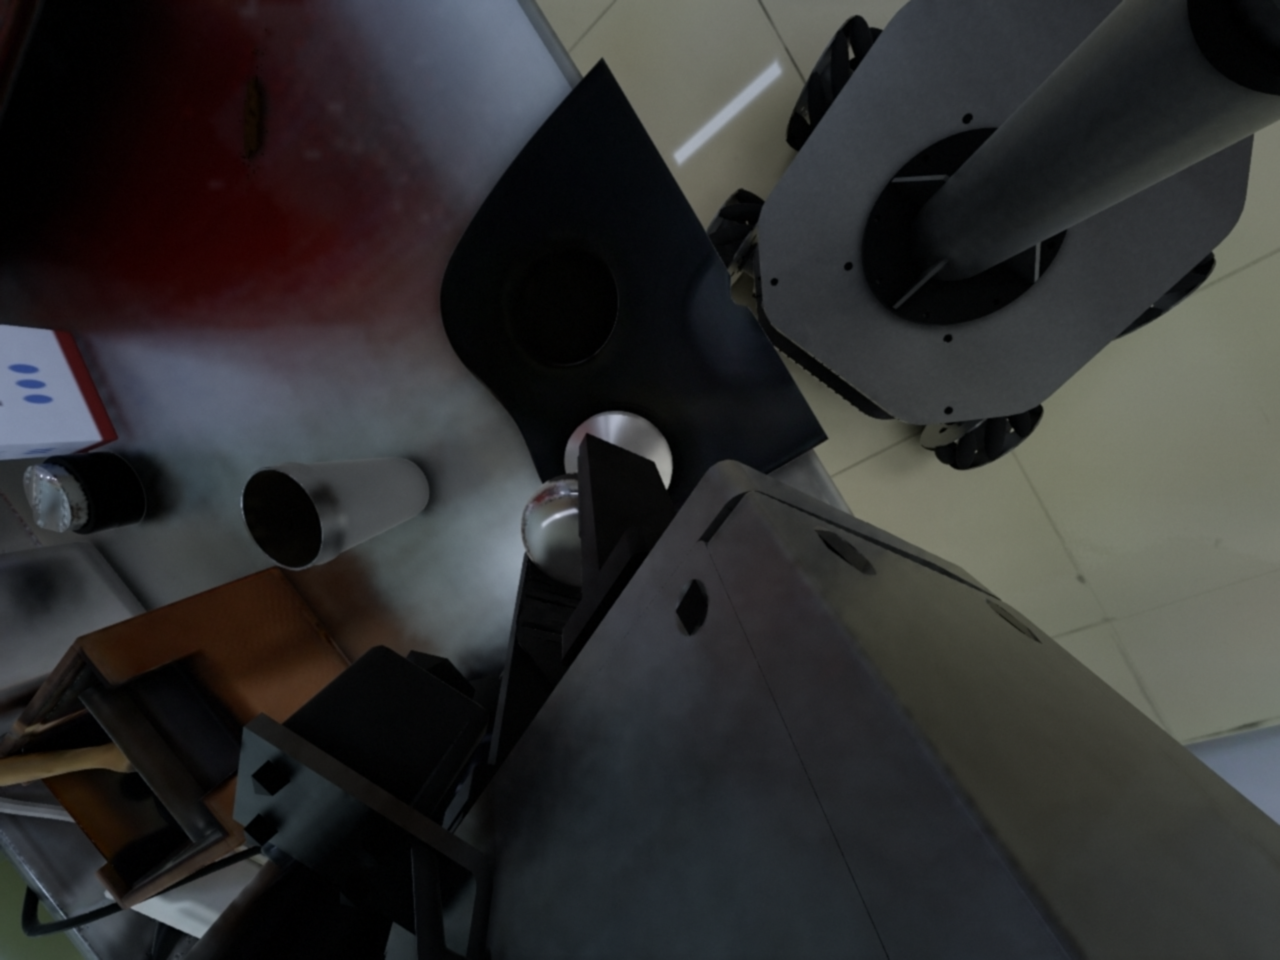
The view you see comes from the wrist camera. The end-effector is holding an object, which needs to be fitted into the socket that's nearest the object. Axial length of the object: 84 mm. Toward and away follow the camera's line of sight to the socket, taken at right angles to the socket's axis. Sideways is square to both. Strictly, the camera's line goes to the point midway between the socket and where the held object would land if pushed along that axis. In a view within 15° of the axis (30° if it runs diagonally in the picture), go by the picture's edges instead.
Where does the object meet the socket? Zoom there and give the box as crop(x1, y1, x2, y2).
crop(470, 290, 760, 580)
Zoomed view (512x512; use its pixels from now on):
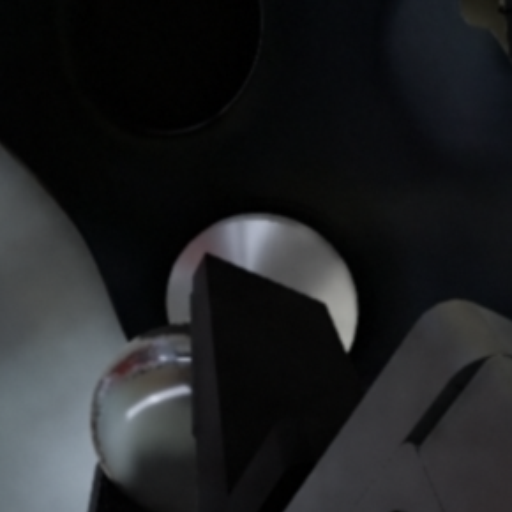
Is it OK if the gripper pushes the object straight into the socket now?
Not yet. Tilt the object's back end 11.1° toward the top of the picture, pivoting on its leading end. Then push it straight in.
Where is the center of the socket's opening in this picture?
(271, 303)
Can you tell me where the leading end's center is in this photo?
(263, 306)
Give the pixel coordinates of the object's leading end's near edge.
(343, 260)
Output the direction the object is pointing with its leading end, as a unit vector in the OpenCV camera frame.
[0.14, -0.37, 0.92]
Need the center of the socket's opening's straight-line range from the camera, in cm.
21.4 cm
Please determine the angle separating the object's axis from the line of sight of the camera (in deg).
22.4°
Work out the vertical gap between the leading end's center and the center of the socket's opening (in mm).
9 mm
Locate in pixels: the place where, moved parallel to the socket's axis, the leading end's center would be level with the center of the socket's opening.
(271, 302)
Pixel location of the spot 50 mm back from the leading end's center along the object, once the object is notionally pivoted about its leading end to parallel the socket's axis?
(201, 341)
